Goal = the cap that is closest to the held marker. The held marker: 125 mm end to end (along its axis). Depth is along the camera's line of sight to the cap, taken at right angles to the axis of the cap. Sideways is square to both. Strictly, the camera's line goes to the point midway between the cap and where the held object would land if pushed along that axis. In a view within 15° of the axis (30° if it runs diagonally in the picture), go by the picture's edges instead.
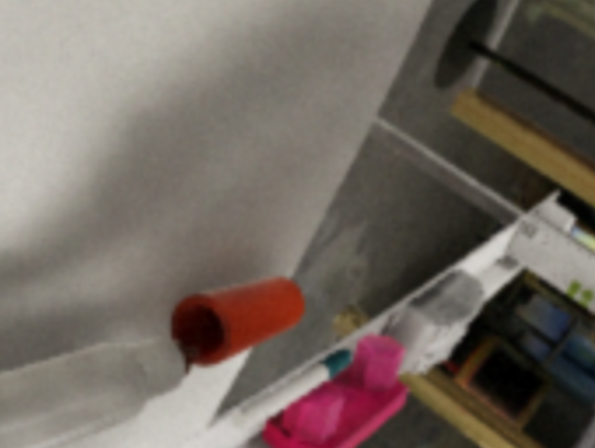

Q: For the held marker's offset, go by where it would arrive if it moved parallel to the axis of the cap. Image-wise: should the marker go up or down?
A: Up
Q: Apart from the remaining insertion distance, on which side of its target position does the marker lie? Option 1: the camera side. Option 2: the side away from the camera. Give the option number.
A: 1
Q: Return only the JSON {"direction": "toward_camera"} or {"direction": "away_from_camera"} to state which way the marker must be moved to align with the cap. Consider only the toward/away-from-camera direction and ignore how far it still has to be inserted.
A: {"direction": "away_from_camera"}
